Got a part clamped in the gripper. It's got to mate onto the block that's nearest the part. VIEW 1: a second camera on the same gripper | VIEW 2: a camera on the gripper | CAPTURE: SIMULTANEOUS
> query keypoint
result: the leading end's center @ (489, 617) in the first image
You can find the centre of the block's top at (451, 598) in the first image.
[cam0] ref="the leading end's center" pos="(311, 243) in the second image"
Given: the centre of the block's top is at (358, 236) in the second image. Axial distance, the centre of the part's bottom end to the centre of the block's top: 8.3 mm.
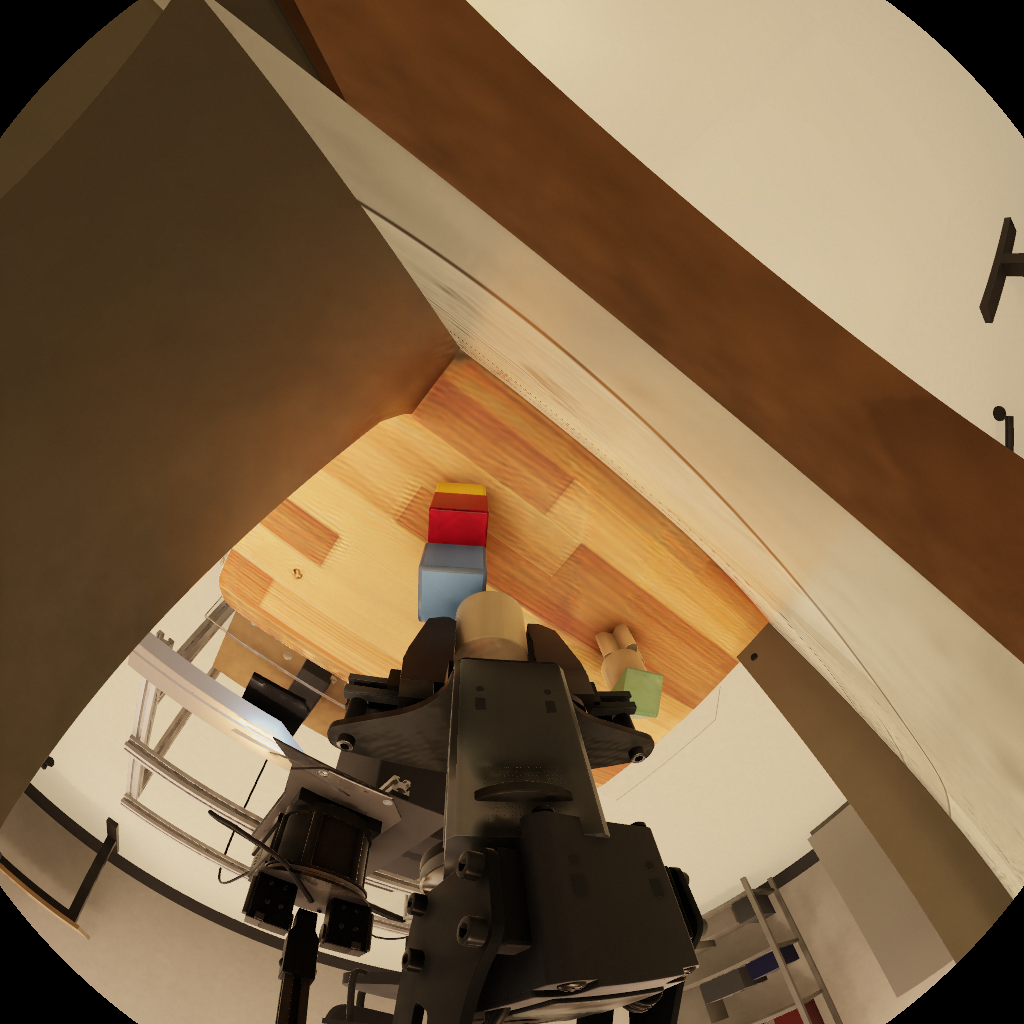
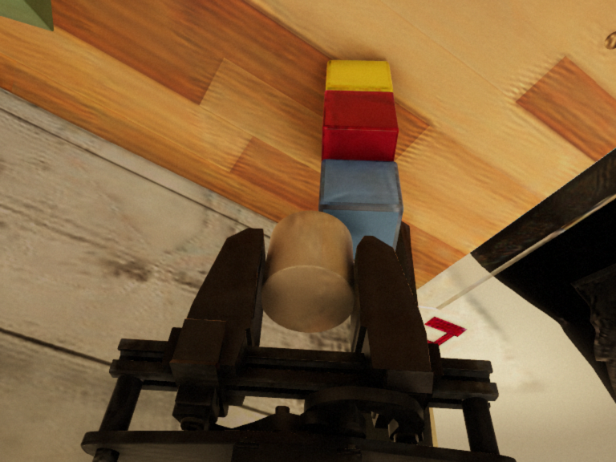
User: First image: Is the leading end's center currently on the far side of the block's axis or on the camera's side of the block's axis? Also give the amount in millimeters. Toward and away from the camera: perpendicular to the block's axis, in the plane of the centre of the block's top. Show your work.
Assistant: The first image: leading end at (489, 617), block at (451, 598)
The second image: leading end at (311, 243), block at (358, 236)
Let g be the gap along the axis, d the offset away from the first image's camera, and s the offset to the right in the first image
s ≈ 17.0 mm
In the first image it looks 6.6 mm out along the axis: 0.49 g + 0.87 d - 0.08 s = 6.6
In the second image it looks 2.1 mm out along the axis: 0.71 g - 0.7 d - 0.04 s = 2.1
Solving: g = 8.3 mm, d = 4.5 mm
=> far side, 4.5 mm
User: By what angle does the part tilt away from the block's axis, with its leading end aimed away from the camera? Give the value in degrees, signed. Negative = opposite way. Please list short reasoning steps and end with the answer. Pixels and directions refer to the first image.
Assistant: If it were straight, the part would be seen about 32° from end-on
It's seen about 40° from end-on
Its tail end leans 40 - 32 = 8° away from the camera, so its leading end points towards the camera
=> -8
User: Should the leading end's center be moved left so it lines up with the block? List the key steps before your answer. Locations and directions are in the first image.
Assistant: Leading end at (489, 617), block at (451, 598)
Gap along the axis ≈ 8.3 mm
Pushed straight on, it lands at (489, 607)
Its miss has a component of 37.9 px right
Scale that way ≈ 2.23 px/mm
Offset = 37.9 / 2.23 = 17.0 mm
=> yes
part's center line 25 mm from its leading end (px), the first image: (490, 657)
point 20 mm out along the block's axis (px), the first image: (449, 622)
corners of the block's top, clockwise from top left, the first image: (418, 566), (487, 571), (482, 627), (417, 623)
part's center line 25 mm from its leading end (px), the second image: (307, 293)
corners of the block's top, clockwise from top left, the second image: (318, 205), (404, 208), (393, 263), (317, 260)
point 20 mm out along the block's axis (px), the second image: (359, 277)
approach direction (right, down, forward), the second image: [0.06, -0.70, 0.71]
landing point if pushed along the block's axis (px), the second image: (312, 227)
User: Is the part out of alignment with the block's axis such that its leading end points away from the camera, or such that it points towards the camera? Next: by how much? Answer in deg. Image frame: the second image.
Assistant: away, 8°
